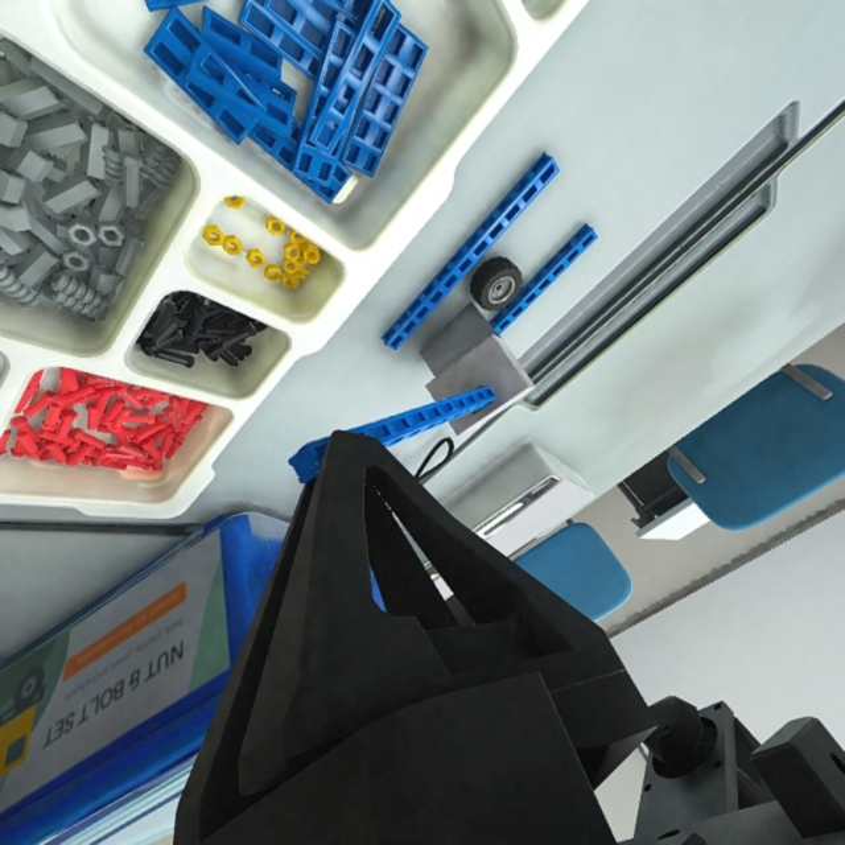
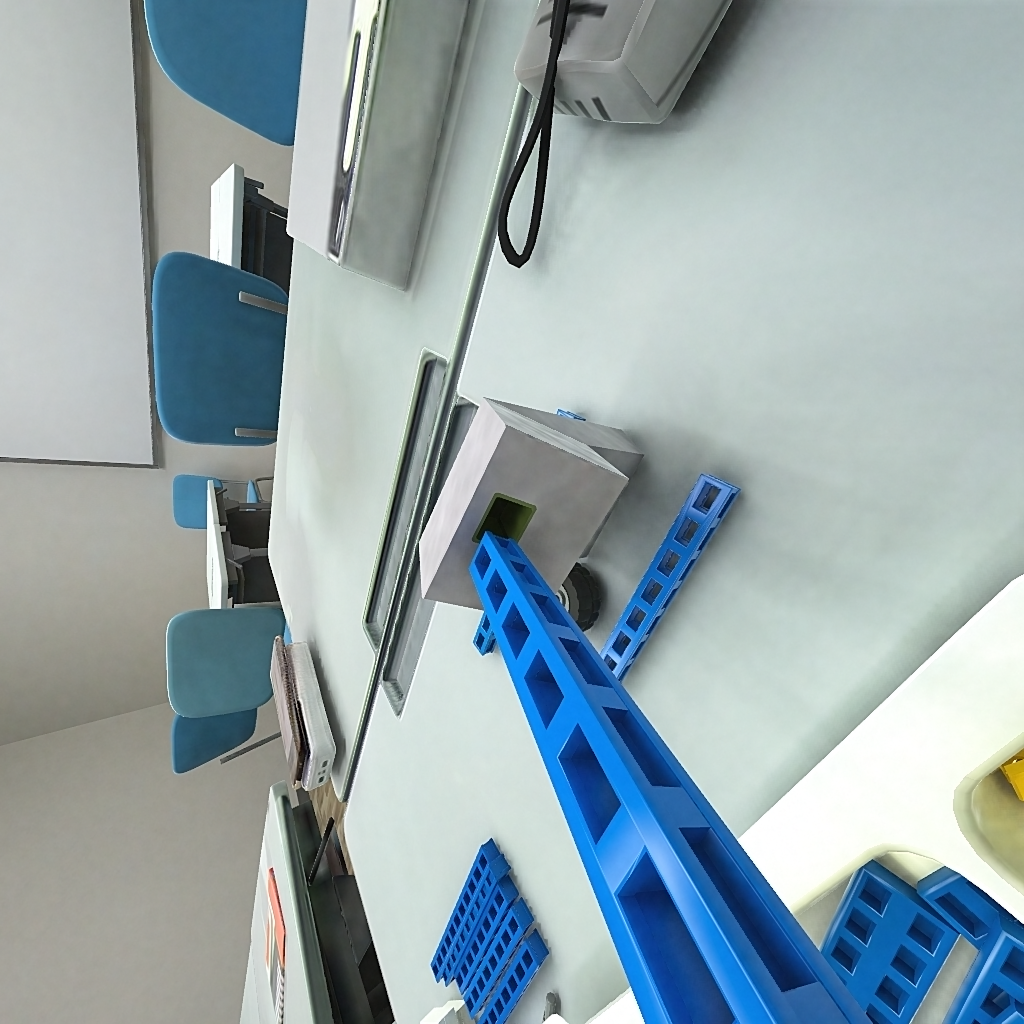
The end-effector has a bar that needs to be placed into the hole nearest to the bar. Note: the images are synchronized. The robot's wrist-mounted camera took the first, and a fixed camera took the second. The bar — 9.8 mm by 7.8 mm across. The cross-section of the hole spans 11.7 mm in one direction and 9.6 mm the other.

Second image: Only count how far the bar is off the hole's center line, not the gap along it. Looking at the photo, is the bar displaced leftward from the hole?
Yes

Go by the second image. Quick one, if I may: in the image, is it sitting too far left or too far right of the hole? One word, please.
left

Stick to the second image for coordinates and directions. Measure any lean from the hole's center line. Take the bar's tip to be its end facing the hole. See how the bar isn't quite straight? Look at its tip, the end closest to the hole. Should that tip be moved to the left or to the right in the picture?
Right

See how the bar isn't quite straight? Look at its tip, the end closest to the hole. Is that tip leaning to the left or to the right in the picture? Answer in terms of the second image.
Left

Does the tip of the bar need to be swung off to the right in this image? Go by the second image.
Yes.

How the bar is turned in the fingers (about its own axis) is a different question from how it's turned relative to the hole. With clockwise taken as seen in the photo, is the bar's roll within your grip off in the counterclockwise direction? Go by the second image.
No

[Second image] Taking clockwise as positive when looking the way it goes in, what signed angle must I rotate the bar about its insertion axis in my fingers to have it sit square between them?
-13°

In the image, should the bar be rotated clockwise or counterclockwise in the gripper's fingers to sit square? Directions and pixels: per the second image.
counterclockwise

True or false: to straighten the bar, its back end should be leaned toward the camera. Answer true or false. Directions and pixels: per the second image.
false

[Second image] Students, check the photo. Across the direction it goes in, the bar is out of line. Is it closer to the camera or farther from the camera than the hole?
Farther

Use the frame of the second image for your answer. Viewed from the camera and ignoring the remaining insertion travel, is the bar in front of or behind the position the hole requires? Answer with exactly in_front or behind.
behind
